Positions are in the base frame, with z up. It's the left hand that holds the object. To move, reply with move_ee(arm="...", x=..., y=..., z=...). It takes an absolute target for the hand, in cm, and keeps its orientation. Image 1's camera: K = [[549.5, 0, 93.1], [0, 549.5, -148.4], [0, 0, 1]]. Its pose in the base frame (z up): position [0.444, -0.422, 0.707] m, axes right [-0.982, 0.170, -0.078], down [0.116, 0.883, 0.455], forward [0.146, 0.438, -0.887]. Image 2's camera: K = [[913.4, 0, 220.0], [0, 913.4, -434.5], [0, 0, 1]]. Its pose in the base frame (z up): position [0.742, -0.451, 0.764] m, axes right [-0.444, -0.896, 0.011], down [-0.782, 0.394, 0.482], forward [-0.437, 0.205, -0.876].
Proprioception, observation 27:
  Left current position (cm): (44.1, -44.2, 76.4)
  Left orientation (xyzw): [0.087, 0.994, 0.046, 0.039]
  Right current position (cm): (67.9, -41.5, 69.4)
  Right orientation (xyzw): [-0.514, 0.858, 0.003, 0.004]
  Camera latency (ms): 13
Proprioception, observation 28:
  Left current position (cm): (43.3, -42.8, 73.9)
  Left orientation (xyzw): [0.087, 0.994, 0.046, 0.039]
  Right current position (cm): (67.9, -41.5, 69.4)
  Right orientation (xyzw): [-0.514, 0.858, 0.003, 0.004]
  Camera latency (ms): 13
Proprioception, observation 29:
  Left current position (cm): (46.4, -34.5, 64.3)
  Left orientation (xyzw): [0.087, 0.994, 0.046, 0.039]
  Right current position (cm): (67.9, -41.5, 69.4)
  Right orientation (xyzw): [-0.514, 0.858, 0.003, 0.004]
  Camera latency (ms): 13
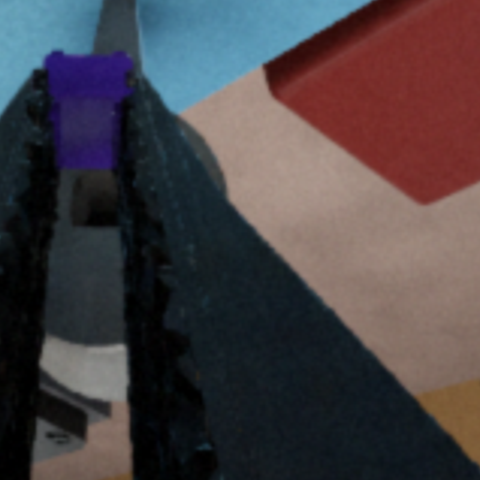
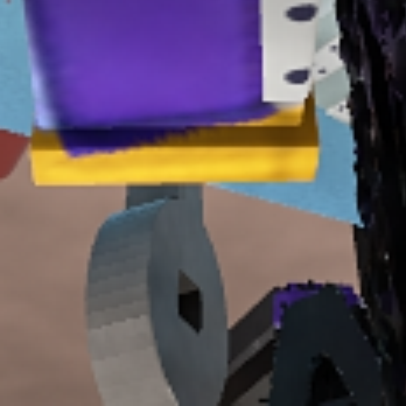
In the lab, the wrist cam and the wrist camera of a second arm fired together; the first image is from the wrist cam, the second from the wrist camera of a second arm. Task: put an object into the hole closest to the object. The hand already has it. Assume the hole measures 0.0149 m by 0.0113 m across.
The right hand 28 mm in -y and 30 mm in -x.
move_ee(arm="right", x=64.9, y=-44.3, z=69.4)

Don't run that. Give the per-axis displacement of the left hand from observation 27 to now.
(2.3, 9.7, -12.1)
